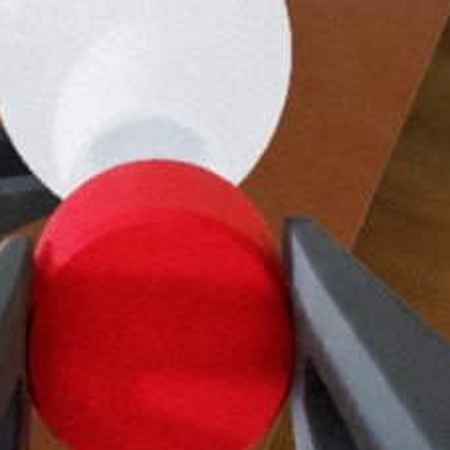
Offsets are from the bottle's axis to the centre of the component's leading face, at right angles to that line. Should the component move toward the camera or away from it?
toward

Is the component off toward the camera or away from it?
away
